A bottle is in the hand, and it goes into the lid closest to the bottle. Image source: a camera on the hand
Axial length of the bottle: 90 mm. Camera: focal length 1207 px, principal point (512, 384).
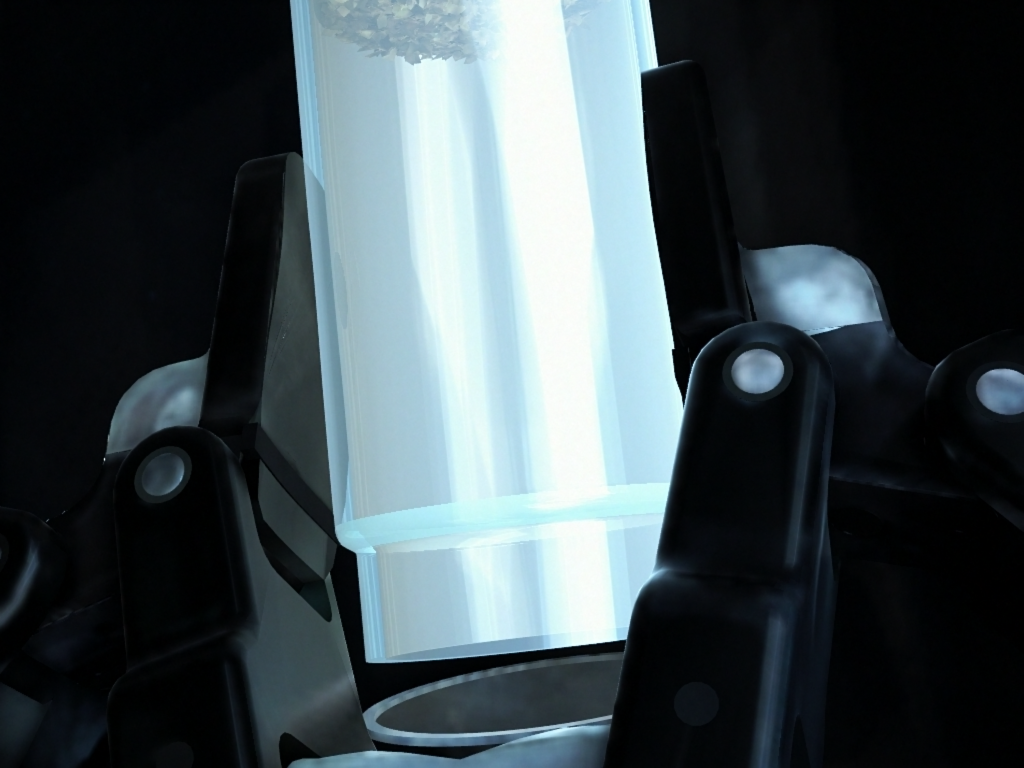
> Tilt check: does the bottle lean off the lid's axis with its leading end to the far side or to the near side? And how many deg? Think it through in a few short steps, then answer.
If it were straight, the bottle would be seen about 82° from end-on
It's seen about 87° from end-on
Its rear end leans 87 - 82 = 5° to the far side, so its leading end points to the near side
Final answer: Near side, 5°
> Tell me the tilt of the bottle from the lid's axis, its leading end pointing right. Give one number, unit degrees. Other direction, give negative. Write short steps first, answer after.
Leading end at (540, 642)
50 mm back along its center line: (490, 210)
If it were straight, that would be at (475, 201)
The difference has a component of 13.1 px right
At about 8.65 px/mm, that's 13.1 / 8.65 = 1.5 mm
Its rear end leans asin(1.5 / 50) = 2° that way, so its leading end points left
Final answer: -2
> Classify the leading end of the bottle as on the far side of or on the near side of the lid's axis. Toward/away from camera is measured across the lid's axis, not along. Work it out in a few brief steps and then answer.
Leading end at (540, 642), lid at (547, 690)
Gap along the axis ≈ 6.6 mm
Pushed straight in, it lands at (548, 702)
Its miss has a component of 12.3 px to the near side
Scale that way ≈ 1.7 px/mm
Offset = 12.3 / 1.7 = 7.2 mm
Final answer: Near side
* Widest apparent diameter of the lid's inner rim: 351 px
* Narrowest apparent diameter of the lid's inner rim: 66 px
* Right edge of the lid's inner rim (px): (720, 664)
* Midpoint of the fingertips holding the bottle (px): (483, 160)
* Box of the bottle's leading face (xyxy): [366, 621, 714, 665]
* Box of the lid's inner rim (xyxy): [374, 653, 720, 736]
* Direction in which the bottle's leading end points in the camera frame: [0.11, 0.98, -0.16]
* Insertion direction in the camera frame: [0.14, 0.99, -0.07]
